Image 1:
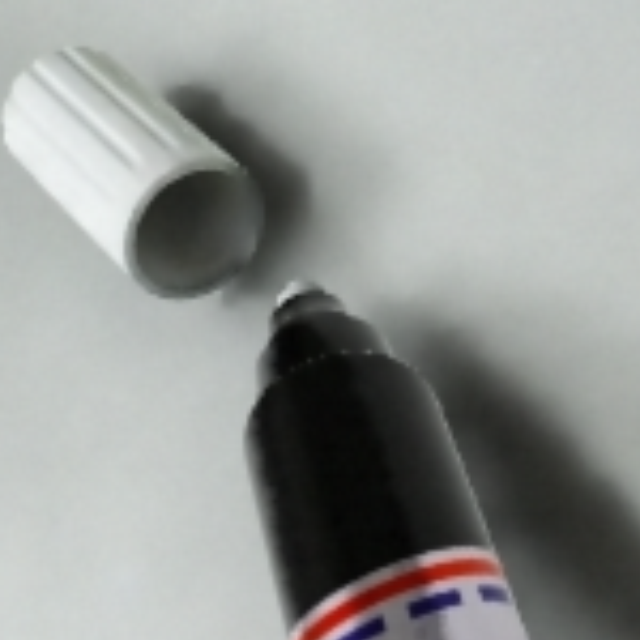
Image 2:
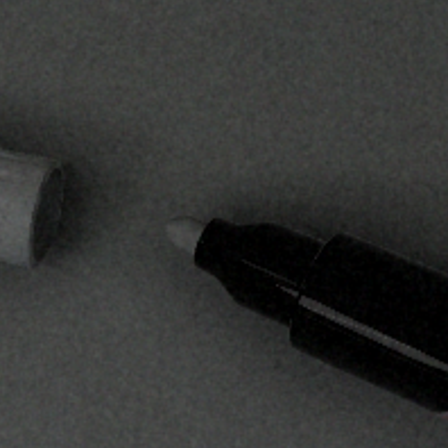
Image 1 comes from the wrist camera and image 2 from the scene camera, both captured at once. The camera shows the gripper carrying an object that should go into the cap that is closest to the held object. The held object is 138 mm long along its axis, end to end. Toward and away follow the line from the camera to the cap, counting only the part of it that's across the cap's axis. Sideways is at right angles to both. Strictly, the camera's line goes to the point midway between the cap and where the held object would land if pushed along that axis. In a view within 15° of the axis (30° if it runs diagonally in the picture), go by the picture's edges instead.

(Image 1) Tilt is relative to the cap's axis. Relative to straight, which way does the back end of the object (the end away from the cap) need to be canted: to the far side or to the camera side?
Far side
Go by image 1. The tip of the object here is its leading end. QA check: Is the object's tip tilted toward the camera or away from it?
The tip is tilted 10° away from the camera.
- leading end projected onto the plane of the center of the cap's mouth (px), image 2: (54, 200)
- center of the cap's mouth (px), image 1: (196, 231)
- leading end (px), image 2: (166, 224)
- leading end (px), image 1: (297, 287)
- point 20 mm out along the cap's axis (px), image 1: (308, 335)
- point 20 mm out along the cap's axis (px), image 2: (208, 249)
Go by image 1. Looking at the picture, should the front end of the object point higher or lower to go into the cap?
lower
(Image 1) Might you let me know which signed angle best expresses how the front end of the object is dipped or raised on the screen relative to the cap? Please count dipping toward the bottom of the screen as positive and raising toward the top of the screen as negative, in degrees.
-16°
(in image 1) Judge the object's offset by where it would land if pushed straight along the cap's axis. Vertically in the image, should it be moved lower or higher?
Lower
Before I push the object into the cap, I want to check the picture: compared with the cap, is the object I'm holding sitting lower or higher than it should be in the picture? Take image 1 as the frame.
higher
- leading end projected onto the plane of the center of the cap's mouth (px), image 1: (219, 216)
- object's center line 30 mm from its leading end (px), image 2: (386, 319)
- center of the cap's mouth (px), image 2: (47, 214)
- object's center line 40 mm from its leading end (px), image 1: (391, 590)
